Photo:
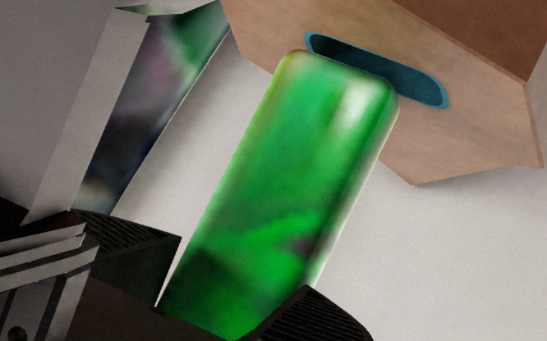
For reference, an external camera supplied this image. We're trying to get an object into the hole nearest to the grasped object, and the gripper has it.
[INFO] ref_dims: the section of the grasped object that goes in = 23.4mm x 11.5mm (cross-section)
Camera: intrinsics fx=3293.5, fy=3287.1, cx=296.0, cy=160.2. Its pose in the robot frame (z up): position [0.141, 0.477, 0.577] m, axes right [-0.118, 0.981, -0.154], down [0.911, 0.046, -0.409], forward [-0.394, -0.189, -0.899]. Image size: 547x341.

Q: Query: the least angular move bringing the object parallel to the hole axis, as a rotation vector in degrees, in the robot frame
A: [0, 0, 0]
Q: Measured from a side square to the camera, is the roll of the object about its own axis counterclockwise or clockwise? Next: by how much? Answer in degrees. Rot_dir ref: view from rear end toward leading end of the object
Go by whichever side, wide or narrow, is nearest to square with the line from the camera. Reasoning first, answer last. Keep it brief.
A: Across its leading end, its midline runs from (296, 51) to (401, 89)
Square to the camera, that would run from (295, 43) to (400, 97)
So it's rolled about 21° counterclockwise
So: Counterclockwise, 21°
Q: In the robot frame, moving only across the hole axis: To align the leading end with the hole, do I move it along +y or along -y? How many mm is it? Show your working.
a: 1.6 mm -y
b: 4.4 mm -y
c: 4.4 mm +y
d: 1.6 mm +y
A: Move right ≈ 4.4 mm, along [0.31, 0.90, -0.32]
Move farther from the camera ≈ -1.4 mm, along [-0.10, -0.30, -0.95]
y: 4.4 × 0.9 + -1.4 × -0.3 = 4.4 mm
So: c
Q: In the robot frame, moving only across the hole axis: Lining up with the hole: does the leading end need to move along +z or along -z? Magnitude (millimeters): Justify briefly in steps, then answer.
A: Move right ≈ 4.4 mm, along [0.31, 0.90, -0.32]
Move farther from the camera ≈ -1.4 mm, along [-0.10, -0.30, -0.95]
z: 4.4 × -0.32 + -1.4 × -0.95 = -0.1 mm
So: -z, 0.1 mm
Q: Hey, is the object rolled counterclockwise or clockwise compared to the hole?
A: Counterclockwise
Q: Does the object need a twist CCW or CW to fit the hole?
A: It needs a 2° twist CW.
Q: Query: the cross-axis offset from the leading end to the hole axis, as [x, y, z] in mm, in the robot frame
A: [1.5, 4.4, -0.1]
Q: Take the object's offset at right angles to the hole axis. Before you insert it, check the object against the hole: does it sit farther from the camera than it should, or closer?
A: Farther
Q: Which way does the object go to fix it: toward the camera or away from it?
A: Toward the camera, 1.4 mm.
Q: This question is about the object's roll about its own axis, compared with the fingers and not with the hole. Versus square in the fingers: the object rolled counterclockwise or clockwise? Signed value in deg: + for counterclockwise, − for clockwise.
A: 10
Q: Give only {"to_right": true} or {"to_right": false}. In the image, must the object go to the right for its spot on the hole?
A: {"to_right": true}
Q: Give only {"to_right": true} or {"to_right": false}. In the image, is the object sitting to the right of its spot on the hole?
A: {"to_right": false}
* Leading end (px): (348, 70)
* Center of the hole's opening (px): (376, 70)
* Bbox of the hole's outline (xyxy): [305, 28, 446, 111]
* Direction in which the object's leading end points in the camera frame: [0.44, -0.85, 0.31]
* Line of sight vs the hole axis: 70°
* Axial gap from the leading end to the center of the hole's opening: 1.9 mm
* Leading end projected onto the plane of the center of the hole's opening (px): (352, 61)
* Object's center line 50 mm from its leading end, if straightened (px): (225, 310)
